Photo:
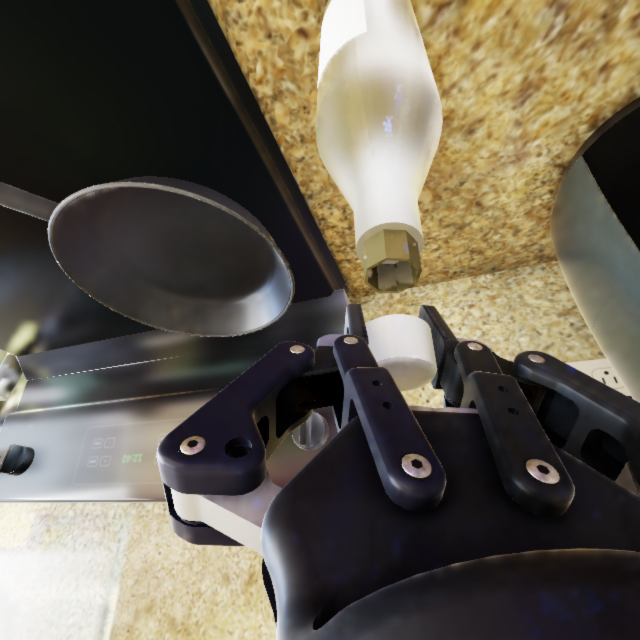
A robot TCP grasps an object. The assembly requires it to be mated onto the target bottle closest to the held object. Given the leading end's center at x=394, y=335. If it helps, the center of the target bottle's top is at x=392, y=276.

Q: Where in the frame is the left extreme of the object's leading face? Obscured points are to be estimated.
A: x=358, y=339
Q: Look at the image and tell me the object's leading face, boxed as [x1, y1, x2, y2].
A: [358, 314, 431, 354]
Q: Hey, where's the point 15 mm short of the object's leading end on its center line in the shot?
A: x=397, y=366
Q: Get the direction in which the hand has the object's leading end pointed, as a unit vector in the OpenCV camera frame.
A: [0.03, -0.80, 0.59]
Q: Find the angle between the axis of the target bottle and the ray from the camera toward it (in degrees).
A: 51°
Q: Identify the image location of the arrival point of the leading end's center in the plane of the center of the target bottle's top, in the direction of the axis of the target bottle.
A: x=390, y=293
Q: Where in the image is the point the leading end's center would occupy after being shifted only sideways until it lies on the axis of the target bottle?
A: x=396, y=320
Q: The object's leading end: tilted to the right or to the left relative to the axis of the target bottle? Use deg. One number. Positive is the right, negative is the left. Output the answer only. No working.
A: -1
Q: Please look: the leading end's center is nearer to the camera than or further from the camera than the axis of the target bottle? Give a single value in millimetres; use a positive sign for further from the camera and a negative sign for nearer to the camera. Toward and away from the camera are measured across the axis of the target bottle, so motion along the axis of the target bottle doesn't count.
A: 12.1
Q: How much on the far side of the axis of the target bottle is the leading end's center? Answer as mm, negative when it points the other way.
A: 12.1
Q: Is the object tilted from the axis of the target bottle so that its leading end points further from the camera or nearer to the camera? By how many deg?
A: Further, 4°
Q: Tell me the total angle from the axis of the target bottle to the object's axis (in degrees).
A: 4°
